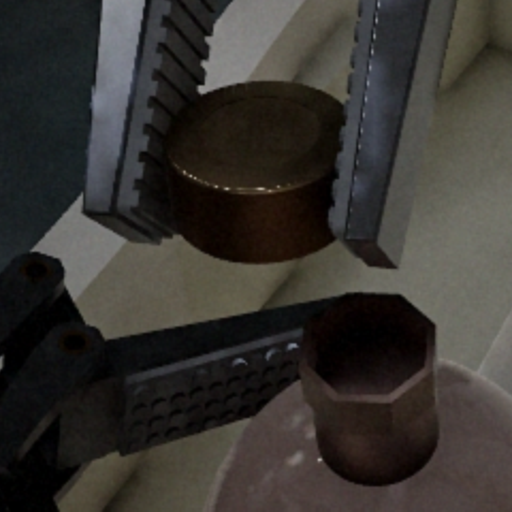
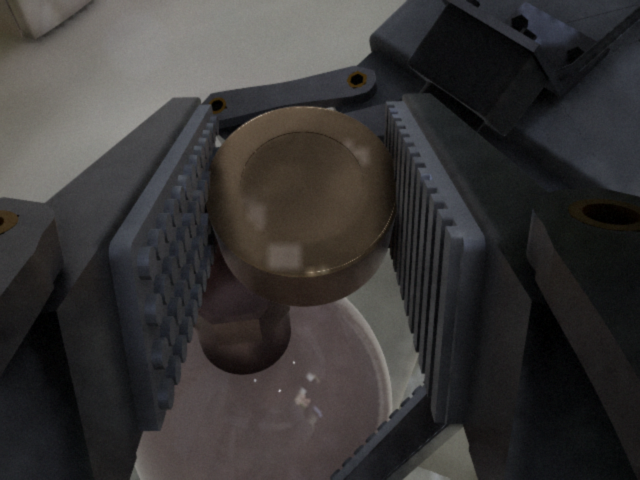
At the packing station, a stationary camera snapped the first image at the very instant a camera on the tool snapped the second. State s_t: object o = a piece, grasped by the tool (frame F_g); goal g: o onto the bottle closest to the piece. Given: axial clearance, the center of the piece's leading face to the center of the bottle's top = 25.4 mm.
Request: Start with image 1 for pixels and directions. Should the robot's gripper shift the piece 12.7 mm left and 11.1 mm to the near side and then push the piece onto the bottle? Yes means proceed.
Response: No. That move goes the wrong way. Tilt the piece's upper end 3 degrees left and 10 degrees to the near side, pivoting on its bottom. Shift the piece 12.7 mm right and 11.1 mm to the near side. Then push it straight on.
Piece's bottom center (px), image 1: [266, 206]
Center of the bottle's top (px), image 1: [367, 345]
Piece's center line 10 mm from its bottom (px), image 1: [261, 154]
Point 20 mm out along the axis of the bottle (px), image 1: [358, 269]
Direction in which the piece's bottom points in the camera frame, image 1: [-0.02, 0.78, 0.62]
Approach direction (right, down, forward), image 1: [0.01, 0.67, 0.75]
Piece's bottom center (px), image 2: [304, 226]
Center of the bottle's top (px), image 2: [232, 274]
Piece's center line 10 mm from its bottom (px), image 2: [302, 198]
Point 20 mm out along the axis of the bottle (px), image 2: [219, 216]
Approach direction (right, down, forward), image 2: [0.01, 0.57, 0.82]
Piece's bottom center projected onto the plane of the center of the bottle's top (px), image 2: [308, 299]
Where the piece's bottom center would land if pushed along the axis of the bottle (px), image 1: [284, 305]
